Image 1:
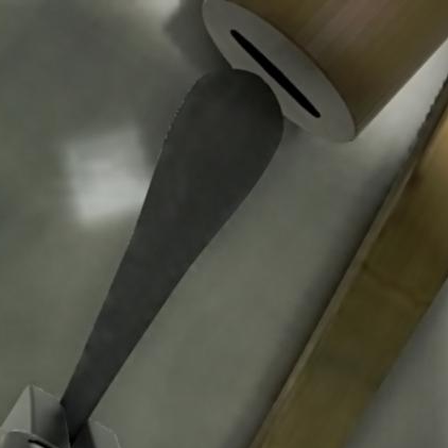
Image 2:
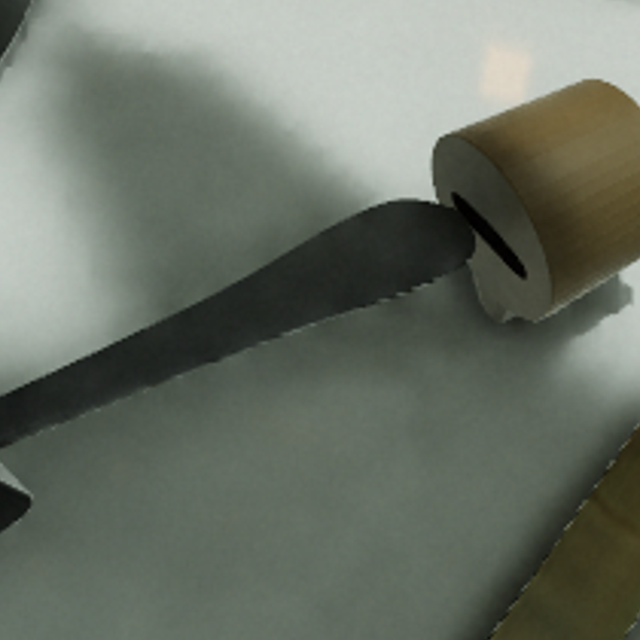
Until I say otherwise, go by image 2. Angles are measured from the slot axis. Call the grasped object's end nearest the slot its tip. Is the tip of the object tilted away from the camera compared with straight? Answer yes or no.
yes
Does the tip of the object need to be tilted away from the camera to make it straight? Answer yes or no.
no
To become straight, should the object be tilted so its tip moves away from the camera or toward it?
It should be tilted so its tip moves toward the camera.
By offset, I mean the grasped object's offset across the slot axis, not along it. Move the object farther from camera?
Yes
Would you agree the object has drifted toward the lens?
Yes
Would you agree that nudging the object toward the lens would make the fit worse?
Yes
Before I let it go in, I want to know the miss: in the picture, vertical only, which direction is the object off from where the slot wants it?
Up
